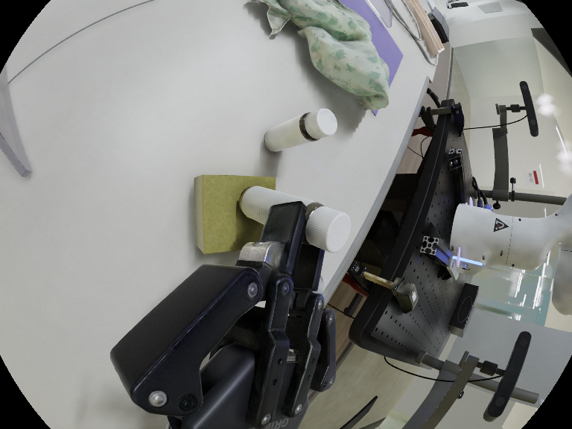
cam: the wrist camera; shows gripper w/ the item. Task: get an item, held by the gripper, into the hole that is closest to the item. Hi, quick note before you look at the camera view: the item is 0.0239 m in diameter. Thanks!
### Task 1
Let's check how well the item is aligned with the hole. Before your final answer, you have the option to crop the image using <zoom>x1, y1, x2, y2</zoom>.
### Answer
<zoom>210, 120, 350, 260</zoom>
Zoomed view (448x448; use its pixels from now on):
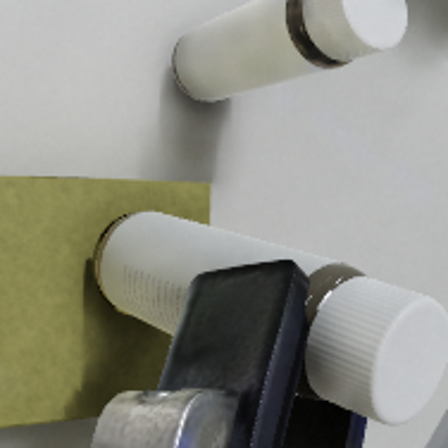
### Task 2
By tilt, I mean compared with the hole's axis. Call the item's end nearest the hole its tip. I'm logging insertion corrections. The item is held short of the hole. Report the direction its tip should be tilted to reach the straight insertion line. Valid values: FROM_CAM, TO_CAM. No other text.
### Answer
FROM_CAM
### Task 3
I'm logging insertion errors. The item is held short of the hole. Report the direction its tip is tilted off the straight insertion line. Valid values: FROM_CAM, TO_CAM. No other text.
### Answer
TO_CAM
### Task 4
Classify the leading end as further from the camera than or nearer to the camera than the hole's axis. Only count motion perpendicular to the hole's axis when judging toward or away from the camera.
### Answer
Nearer
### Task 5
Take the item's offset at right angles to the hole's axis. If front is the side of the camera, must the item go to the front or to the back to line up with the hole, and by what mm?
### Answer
To the back, 3 mm.
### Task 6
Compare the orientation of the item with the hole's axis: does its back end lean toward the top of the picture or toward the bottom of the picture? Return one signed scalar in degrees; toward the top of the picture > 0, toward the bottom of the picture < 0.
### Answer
-8
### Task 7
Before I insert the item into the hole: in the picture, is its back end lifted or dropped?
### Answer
Dropped
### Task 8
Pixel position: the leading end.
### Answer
(136, 260)
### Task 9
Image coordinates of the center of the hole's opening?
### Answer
(140, 264)
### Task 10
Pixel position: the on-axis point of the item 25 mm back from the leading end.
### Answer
(203, 284)
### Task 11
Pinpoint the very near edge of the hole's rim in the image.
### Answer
(92, 259)
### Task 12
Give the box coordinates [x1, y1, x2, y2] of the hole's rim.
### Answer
[92, 212, 186, 315]
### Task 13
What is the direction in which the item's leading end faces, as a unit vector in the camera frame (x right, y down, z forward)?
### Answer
[-0.66, -0.25, 0.71]
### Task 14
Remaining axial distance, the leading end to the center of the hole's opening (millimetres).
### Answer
4 mm
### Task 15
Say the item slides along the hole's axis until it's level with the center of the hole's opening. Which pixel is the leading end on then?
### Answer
(129, 259)
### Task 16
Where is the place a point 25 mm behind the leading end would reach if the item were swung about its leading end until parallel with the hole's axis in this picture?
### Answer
(188, 265)
